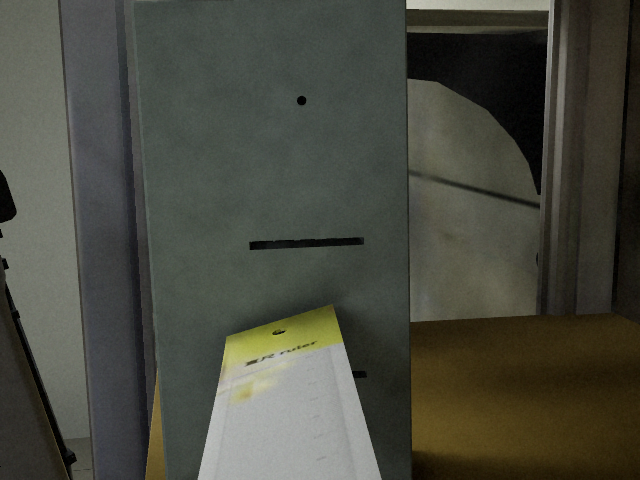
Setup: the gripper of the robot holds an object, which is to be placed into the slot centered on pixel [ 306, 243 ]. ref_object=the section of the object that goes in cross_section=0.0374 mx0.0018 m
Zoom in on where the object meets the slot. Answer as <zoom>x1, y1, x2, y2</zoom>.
<zoom>100, 110, 470, 480</zoom>
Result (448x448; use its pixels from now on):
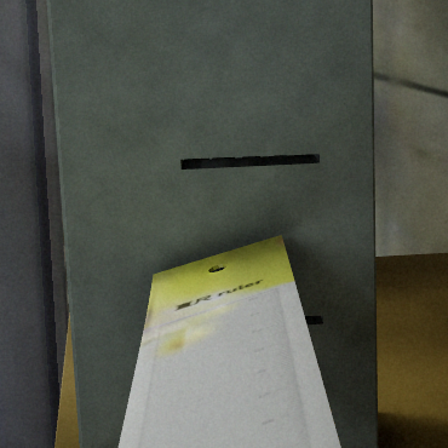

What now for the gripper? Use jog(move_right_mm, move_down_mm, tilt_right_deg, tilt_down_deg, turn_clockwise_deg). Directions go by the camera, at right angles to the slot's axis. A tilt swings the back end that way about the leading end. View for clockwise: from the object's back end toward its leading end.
jog(9.3, -26.3, 0, 0, 15)

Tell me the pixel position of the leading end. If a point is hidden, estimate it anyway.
[217, 256]

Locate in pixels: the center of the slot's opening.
[250, 161]

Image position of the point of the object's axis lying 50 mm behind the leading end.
[218, 320]

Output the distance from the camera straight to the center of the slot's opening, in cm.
24.2 cm

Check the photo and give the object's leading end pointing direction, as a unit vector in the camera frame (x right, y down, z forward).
[-0.05, -0.17, 0.98]

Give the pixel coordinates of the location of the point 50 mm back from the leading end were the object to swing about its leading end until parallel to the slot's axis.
[219, 318]

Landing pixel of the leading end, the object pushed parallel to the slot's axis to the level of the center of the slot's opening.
[217, 253]

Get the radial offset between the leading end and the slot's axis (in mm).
27.9 mm

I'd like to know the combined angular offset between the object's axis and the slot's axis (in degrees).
1 degree
